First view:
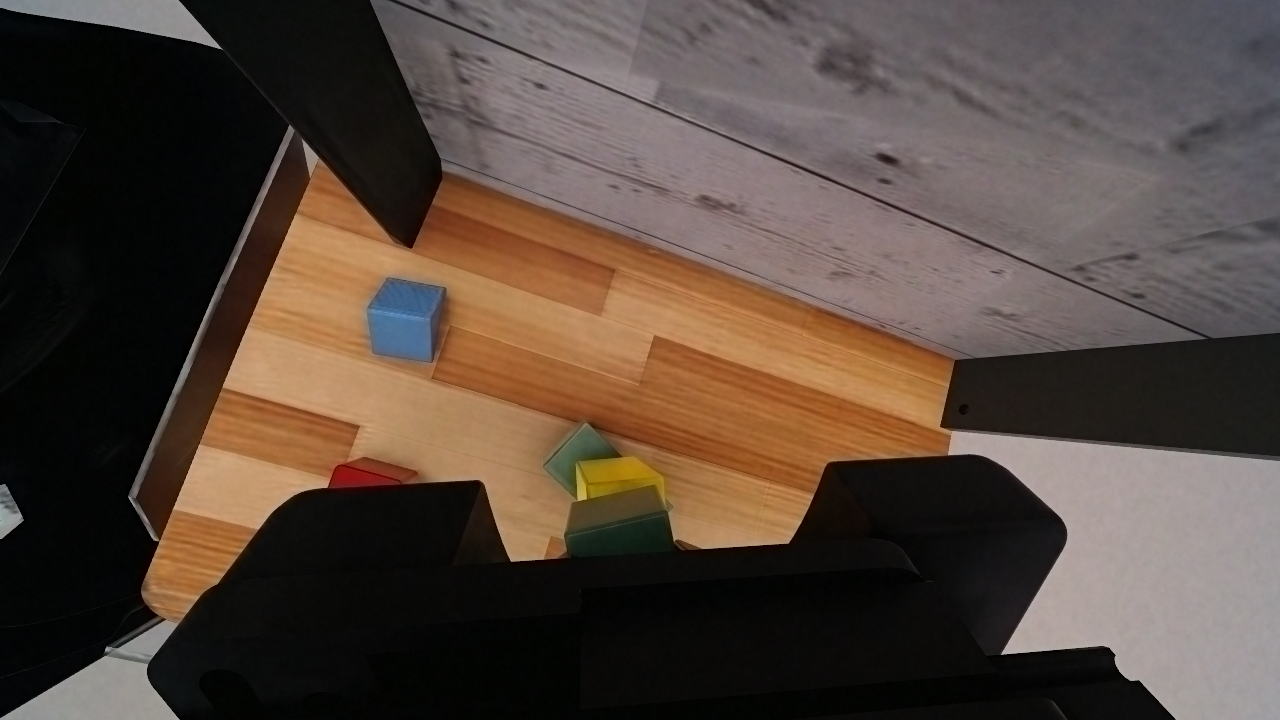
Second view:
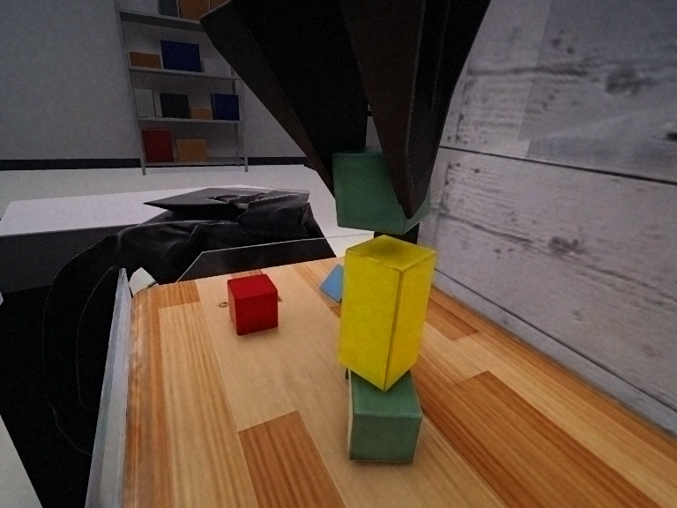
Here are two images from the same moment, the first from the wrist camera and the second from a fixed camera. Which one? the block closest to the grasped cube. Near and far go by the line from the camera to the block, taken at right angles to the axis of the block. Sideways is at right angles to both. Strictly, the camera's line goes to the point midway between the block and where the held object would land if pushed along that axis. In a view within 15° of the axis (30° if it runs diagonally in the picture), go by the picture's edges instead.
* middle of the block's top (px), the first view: (628, 520)
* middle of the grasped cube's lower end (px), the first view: (621, 535)
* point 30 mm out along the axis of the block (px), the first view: (644, 545)
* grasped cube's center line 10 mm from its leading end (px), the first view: (623, 546)
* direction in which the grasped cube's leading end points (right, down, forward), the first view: [-0.08, -0.01, 1.00]
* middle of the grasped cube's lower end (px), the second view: (384, 221)
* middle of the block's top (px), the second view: (391, 249)
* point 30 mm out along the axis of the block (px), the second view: (400, 178)
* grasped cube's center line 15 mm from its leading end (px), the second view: (383, 185)
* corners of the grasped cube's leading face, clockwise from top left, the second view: (336, 227), (370, 209), (431, 214), (403, 236)
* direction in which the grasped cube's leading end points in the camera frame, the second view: [0.08, 0.93, 0.37]
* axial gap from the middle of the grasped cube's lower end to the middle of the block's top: 12 mm
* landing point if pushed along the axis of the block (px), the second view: (381, 247)
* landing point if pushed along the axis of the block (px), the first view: (616, 525)

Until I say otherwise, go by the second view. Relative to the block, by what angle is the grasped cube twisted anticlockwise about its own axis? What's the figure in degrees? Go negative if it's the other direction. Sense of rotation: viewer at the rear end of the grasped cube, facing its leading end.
8.2

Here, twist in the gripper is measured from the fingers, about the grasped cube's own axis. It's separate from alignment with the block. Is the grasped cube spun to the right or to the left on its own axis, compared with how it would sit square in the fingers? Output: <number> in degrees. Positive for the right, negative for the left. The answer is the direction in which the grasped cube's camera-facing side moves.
9.3

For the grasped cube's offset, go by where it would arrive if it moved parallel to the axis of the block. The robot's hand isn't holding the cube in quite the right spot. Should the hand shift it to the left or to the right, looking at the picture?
It should shift it to the right.

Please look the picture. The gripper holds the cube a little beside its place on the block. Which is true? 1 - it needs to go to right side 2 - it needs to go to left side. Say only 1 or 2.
1

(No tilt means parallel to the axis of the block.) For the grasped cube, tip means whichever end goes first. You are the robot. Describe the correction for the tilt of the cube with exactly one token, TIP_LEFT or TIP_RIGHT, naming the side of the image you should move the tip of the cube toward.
TIP_LEFT

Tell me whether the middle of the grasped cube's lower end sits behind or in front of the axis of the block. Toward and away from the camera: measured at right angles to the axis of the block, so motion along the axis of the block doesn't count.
behind

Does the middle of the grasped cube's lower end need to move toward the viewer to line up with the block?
yes
